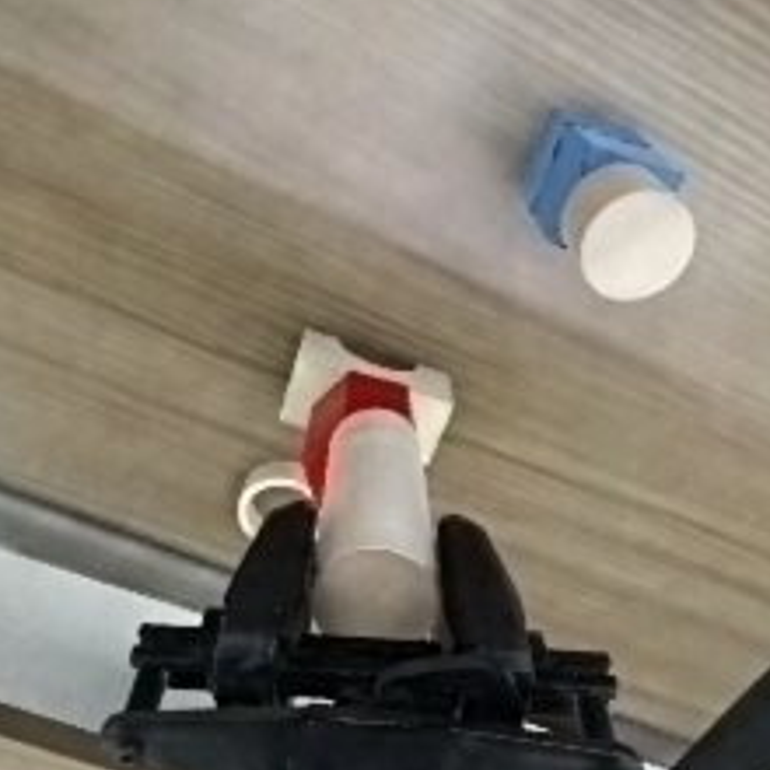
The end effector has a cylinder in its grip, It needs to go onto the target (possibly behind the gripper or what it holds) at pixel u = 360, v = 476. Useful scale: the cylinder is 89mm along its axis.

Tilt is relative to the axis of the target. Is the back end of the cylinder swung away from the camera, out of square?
No
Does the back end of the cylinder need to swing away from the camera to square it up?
Yes
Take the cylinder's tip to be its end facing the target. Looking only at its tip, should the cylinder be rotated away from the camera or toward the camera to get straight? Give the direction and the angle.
Toward the camera, 9°
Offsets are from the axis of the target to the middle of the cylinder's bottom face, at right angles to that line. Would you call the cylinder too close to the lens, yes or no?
Yes
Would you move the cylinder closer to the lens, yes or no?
No
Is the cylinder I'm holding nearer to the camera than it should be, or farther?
It's nearer than it should be.
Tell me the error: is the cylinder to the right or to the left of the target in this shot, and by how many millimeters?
To the right, 4.7 millimeters
